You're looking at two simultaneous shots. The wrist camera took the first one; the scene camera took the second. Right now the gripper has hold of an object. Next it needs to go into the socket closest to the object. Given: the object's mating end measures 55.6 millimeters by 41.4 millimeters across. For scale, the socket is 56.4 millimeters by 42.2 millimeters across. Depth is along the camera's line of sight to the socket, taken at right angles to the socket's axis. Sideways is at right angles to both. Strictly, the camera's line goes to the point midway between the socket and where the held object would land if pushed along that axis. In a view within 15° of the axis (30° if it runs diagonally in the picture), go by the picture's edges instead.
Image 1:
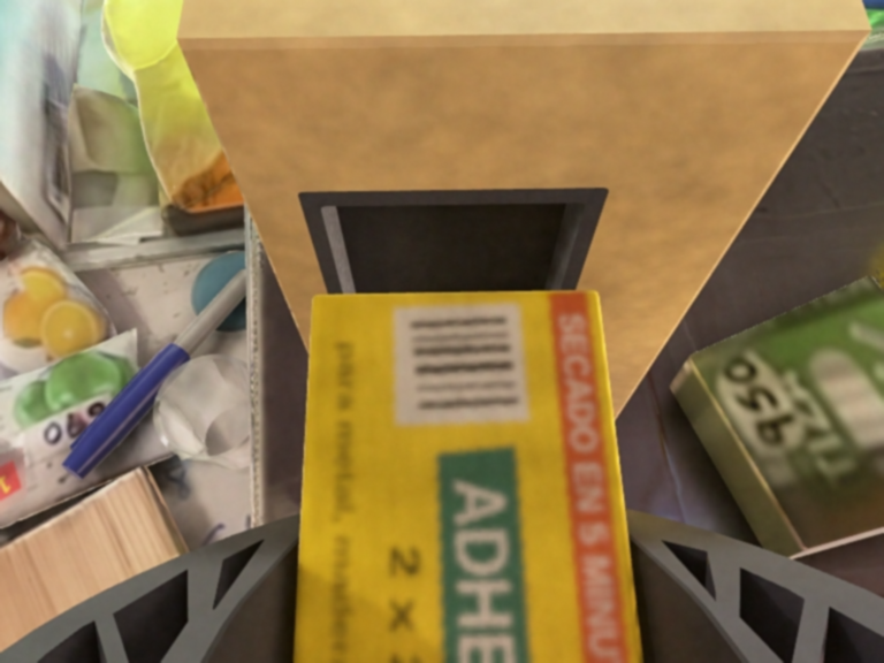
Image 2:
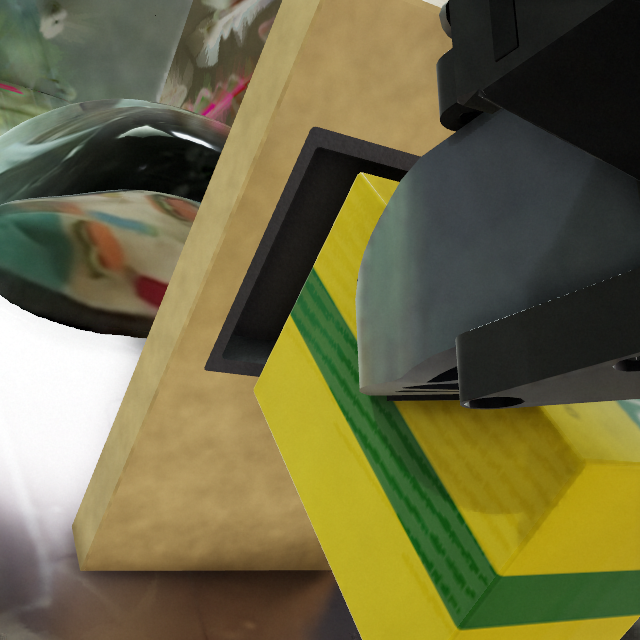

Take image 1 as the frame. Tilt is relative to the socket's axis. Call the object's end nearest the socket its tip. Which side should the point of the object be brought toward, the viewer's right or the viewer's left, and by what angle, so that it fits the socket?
The viewer's right, 2°
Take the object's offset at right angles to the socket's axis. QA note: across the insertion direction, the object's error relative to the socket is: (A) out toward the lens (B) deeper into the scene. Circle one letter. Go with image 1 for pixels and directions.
A
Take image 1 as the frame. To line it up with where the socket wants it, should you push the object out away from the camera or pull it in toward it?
Push out
